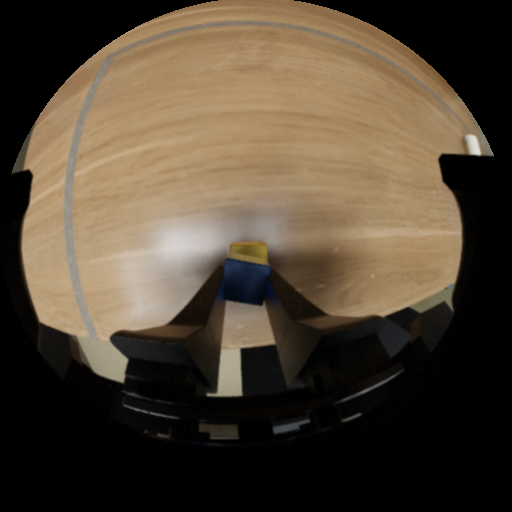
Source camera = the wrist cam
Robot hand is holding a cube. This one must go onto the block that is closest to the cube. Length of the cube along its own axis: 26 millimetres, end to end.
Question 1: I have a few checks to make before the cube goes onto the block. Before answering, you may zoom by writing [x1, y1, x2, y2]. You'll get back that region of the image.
[180, 230, 280, 330]
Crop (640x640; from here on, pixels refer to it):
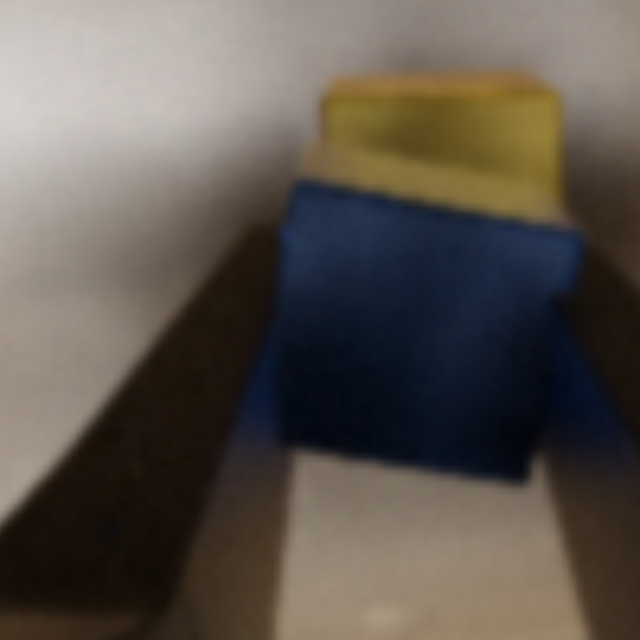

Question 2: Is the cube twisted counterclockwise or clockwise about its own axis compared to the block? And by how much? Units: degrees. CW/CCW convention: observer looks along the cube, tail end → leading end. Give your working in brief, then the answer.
Across its leading end, its midline runs from (288, 248) to (520, 291)
Matched to the block, that would run from (287, 275) to (522, 264)
So it's rolled about 13° clockwise
=> Clockwise, 13°

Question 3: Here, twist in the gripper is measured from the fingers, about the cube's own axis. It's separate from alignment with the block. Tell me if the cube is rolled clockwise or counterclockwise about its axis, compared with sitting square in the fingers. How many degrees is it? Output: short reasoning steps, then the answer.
Across its leading end, its midline runs from (288, 248) to (520, 291)
Square in the fingers, that would run from (287, 275) to (522, 265)
So it's rolled about 13° clockwise
=> Clockwise, 13°

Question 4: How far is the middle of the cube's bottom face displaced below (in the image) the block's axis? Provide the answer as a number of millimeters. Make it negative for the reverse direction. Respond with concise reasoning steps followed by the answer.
Leading end at (405, 270), block at (445, 212)
Gap along the axis ≈ 7.3 mm
Pushed straight on, it lands at (403, 254)
Its miss has a component of 41.3 px down in the image
Scale that way ≈ 8.57 px/mm
Offset = 41.3 / 8.57 = 4.8 mm
=> 4.8
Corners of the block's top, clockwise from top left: (318, 96), (563, 87), (566, 321), (331, 332)
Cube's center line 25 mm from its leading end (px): (415, 339)
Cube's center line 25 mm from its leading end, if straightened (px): (413, 343)
